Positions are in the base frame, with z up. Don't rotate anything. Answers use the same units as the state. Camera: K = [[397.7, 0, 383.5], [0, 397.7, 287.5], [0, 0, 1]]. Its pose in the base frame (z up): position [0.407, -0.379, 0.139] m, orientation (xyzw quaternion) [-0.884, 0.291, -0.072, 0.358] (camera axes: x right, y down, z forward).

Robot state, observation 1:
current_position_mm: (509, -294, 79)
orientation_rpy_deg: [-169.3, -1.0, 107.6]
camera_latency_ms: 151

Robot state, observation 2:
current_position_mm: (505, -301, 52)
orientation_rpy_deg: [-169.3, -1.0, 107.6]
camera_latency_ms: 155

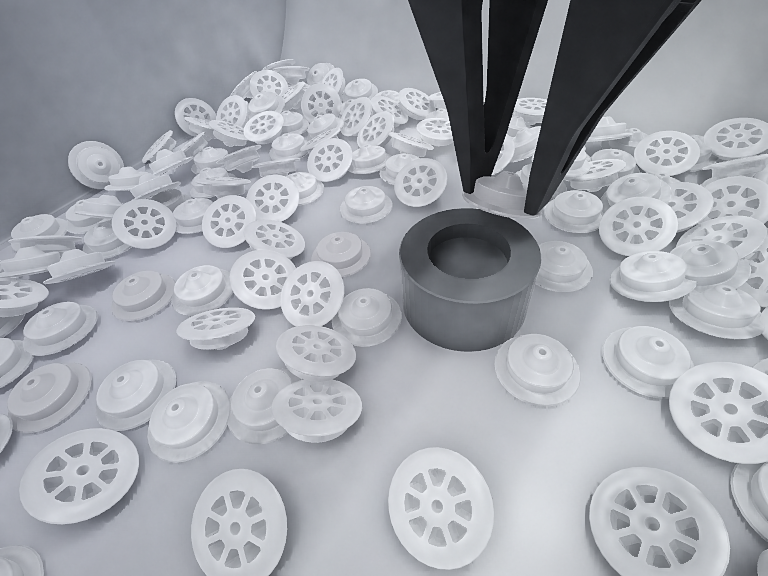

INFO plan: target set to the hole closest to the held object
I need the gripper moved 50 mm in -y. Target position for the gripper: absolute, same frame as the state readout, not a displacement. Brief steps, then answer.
Now at (505, -301, 52)
Move by (0, -50, 0)
x: 505 + 0 = 505
y: -301 - 50 = -351
z: 52 + 0 = 52
Final answer: (505, -351, 52)

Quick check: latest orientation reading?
[-169.3, -1.0, 107.6]

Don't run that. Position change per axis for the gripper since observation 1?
(-4, -7, -27)

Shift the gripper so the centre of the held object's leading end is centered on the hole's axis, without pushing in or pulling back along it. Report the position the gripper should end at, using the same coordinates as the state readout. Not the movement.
(490, -302, 52)
